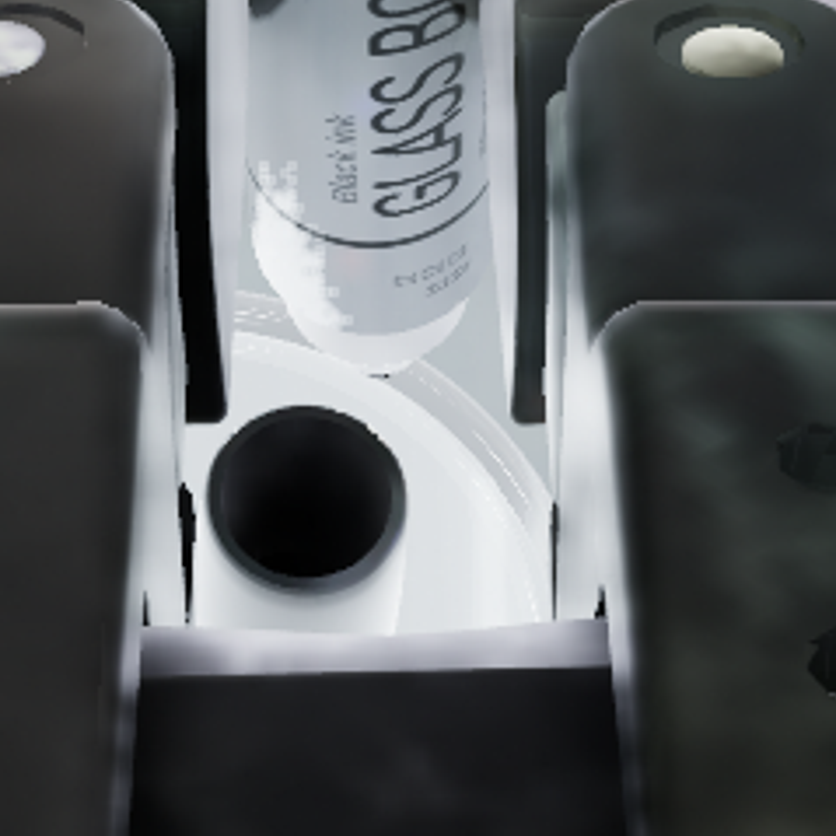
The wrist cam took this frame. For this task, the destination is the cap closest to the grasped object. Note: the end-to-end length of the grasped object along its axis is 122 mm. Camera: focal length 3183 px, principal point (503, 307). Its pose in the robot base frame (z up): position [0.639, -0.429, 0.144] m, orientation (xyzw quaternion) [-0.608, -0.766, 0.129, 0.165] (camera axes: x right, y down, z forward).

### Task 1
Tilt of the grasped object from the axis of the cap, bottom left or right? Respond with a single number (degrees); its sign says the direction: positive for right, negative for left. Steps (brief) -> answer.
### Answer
Bottom at (378, 368)
50 mm back along its center line: (369, 26)
If it were straight, that would be at (432, 29)
The difference has a component of 62.7 px left
At about 17.83 px/mm, that's 62.7 / 17.83 = 3.5 mm
Its top leans asin(3.5 / 50) = 4° that way, so its bottom points right
Answer: +4
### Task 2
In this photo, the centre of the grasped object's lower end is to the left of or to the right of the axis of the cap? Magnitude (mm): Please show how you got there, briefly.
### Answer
Bottom at (378, 368), cap at (306, 496)
Gap along the axis ≈ 27.6 mm
Pushed straight in, it lands at (357, 502)
Its miss has a component of 51.3 px right
Scale that way ≈ 12.77 px/mm
Offset = 51.3 / 12.77 = 4.0 mm
Answer: Right, 4.0 mm
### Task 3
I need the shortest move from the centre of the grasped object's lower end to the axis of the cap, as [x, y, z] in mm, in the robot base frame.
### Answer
[0.5, -4.0, 0.0]
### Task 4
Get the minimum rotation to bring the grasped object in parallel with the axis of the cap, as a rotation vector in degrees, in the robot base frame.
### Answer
[-4, -1, 0]
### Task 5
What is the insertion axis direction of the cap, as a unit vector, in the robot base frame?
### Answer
[0.00, 0.00, -1.00]
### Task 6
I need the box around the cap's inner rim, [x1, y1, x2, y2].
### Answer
[220, 417, 391, 578]
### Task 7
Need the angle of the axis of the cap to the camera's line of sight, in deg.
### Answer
20°
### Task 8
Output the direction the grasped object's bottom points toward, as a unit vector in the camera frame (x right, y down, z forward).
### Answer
[-0.03, 0.40, 0.92]
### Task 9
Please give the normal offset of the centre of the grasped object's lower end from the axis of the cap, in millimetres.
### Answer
4.0 mm
